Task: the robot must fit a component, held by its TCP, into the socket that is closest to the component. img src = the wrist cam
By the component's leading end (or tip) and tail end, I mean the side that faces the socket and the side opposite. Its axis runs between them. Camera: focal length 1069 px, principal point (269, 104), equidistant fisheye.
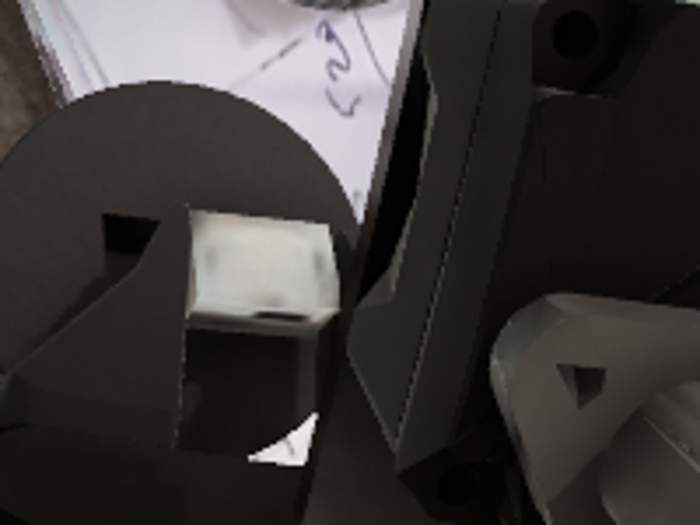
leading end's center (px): (246, 292)
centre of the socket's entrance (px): (174, 264)
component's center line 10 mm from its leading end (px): (257, 274)
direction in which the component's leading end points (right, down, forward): [-0.22, 0.48, 0.85]
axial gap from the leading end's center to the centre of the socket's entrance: 7 mm
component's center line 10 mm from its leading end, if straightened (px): (258, 279)
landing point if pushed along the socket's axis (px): (238, 302)

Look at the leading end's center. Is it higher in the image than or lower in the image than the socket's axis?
lower

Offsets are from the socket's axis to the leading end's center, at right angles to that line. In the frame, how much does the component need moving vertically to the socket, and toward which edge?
6 mm, toward the top edge

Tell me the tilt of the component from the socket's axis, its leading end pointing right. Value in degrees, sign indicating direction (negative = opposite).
0.7

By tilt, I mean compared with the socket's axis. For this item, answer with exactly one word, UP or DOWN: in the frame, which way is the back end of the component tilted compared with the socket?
UP

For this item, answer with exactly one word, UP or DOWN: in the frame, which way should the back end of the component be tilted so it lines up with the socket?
DOWN
